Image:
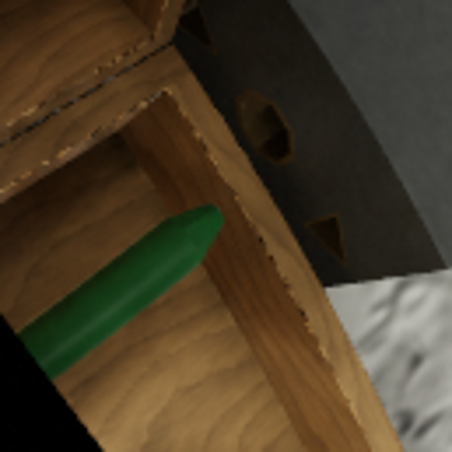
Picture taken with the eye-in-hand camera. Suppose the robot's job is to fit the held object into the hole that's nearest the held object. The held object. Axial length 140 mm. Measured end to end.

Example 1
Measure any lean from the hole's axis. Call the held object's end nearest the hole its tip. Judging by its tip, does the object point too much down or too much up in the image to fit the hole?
up
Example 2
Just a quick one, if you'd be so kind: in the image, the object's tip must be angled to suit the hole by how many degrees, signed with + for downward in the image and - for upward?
+3°
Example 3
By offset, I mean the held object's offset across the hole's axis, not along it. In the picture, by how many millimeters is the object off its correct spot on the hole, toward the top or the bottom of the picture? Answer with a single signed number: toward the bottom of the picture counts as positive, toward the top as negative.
+6.3 mm
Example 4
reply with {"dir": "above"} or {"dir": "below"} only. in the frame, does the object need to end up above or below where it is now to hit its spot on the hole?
{"dir": "above"}
